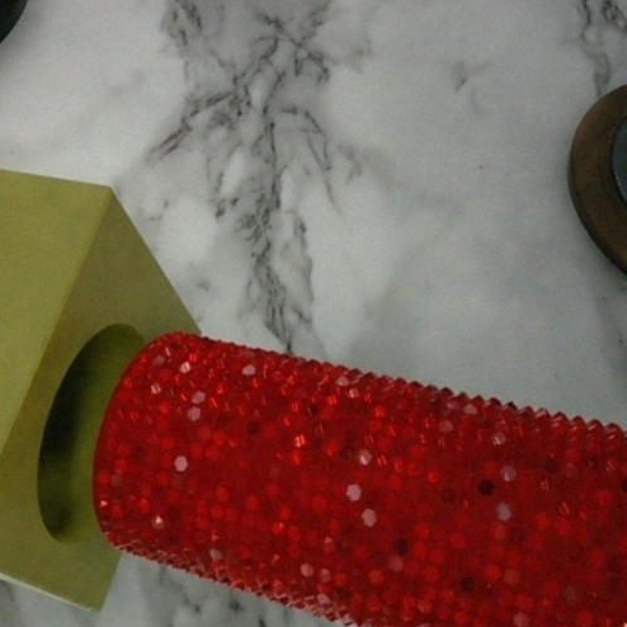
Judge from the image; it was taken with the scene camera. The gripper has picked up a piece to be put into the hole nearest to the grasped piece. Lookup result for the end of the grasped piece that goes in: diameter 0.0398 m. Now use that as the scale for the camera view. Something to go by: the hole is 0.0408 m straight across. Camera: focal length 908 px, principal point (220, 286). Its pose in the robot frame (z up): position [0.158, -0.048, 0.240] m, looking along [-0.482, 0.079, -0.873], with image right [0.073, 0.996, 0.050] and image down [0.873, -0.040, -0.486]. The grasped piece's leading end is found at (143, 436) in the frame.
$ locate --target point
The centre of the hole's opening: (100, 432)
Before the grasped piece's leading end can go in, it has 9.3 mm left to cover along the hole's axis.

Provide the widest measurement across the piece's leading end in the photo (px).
216 px

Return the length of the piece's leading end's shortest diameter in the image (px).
87 px

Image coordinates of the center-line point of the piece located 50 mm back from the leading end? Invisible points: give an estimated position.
(423, 511)

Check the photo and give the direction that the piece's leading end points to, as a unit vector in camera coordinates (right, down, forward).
[-0.91, -0.18, 0.37]

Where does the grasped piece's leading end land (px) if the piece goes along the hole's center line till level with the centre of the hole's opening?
(98, 424)

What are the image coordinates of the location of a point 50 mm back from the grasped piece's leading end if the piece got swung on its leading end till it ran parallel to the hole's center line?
(424, 511)

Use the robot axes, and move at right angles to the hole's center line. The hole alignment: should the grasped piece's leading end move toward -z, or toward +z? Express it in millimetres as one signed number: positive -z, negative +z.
2.0

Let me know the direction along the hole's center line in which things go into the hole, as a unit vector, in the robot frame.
[-0.39, -0.88, -0.27]

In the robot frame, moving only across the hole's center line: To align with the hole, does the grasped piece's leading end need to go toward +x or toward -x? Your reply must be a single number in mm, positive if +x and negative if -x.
0.8

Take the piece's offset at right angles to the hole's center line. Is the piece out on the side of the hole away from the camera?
No

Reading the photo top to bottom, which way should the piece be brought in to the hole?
Toward the bottom

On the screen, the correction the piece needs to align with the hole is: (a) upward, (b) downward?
(b) downward

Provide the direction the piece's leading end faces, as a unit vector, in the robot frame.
[-0.40, -0.87, -0.28]

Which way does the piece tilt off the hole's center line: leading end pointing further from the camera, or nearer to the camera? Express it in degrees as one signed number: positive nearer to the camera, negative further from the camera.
-0.9
